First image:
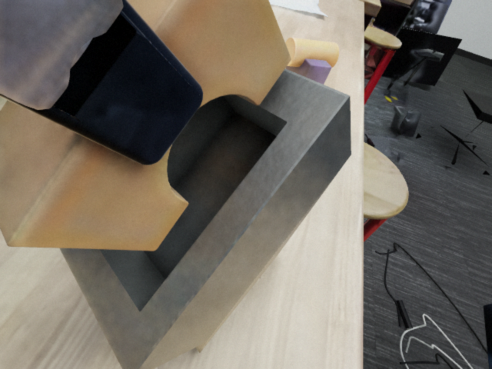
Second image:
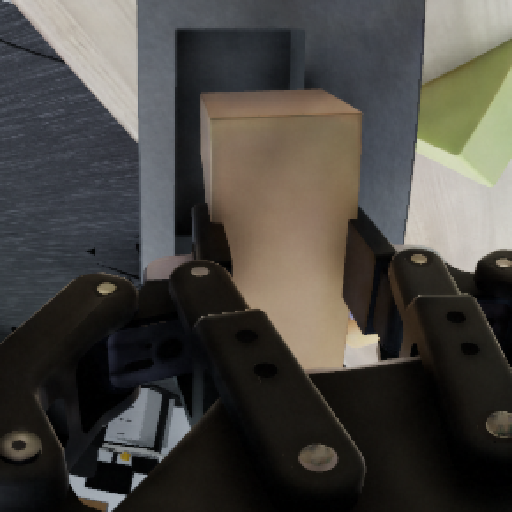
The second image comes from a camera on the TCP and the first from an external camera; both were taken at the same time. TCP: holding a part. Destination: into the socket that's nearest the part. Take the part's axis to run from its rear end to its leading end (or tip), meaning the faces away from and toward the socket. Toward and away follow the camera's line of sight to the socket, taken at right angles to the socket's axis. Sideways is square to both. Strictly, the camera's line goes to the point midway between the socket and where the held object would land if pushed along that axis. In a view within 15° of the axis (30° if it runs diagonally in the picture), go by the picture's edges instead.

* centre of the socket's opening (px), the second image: (238, 154)
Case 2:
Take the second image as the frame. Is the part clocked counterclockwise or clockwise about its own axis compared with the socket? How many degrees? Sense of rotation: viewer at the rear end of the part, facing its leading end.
counterclockwise, 1 degree
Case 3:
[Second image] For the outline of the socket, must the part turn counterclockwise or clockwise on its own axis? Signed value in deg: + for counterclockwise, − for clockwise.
-1
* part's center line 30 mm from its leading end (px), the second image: (277, 248)
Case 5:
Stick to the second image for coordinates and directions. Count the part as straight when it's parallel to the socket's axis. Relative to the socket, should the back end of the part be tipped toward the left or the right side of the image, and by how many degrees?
Toward the left side, 2 degrees
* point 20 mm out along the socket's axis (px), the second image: (245, 175)
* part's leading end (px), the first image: (188, 132)
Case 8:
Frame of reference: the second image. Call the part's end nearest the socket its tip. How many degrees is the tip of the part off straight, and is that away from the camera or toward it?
2°, away from the camera
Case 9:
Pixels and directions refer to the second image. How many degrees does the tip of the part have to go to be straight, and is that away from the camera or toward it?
2°, toward the camera
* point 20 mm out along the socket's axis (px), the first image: (136, 164)
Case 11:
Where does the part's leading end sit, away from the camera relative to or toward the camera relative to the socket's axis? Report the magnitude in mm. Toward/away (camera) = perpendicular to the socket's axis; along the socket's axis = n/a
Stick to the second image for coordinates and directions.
away, 18.1 mm
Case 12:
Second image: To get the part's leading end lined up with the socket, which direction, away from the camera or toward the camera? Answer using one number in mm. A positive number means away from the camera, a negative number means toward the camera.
-18.1
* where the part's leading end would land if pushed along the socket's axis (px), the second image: (258, 203)
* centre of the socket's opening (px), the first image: (178, 184)
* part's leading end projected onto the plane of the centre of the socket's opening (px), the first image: (195, 138)
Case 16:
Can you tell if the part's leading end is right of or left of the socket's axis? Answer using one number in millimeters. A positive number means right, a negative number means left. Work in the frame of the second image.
0.7
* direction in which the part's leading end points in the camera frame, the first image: [0.42, 0.26, 0.87]
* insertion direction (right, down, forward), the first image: [0.38, 0.29, 0.88]
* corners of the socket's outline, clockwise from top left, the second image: (174, 28), (306, 29), (293, 263), (174, 265)
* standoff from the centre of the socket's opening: 4.5 mm
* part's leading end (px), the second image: (260, 209)
